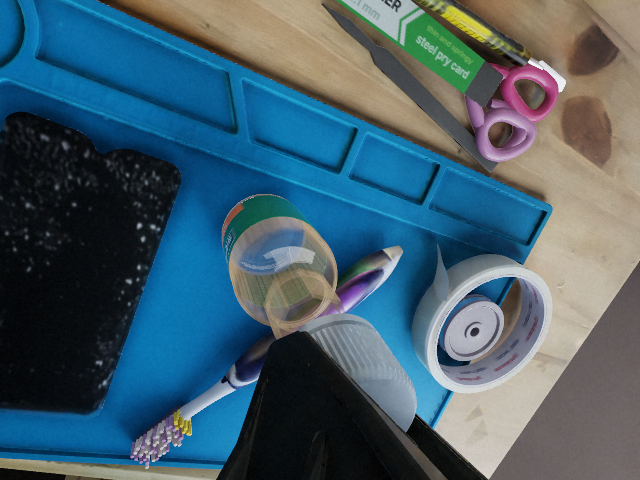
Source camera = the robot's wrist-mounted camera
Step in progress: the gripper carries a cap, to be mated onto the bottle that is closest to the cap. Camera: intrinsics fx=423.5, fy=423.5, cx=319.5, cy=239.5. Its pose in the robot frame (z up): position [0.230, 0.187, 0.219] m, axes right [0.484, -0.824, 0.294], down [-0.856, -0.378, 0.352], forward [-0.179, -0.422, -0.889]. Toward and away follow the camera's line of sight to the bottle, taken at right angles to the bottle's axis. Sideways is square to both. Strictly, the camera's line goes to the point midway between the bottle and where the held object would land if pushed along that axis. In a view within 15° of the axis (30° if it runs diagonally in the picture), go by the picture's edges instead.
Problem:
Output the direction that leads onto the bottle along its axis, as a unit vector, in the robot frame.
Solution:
[0.00, 0.00, -1.00]

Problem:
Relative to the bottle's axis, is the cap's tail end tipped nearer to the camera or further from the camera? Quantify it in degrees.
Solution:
Further, 4°

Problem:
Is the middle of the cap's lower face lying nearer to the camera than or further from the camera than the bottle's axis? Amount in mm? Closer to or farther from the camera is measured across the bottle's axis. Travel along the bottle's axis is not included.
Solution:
Nearer, 4.5 mm

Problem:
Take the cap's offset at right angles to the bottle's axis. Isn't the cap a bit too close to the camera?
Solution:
Yes

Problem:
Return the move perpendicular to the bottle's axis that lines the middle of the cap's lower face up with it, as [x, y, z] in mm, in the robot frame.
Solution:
[-2.6, -3.6, 0.0]

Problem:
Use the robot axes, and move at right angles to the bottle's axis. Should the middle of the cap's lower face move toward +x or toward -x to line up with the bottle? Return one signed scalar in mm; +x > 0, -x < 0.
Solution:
-2.6

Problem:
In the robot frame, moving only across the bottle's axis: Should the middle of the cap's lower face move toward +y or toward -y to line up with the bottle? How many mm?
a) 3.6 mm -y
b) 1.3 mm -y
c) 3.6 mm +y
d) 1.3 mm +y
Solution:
a
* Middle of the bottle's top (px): (313, 329)
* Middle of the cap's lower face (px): (329, 360)
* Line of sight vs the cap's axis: 45°
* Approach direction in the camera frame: [-0.29, -0.35, 0.89]
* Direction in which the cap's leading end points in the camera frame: [-0.31, -0.41, 0.86]
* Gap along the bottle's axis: 22.4 mm
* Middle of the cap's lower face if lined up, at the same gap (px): (335, 370)
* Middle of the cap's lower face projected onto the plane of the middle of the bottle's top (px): (307, 319)
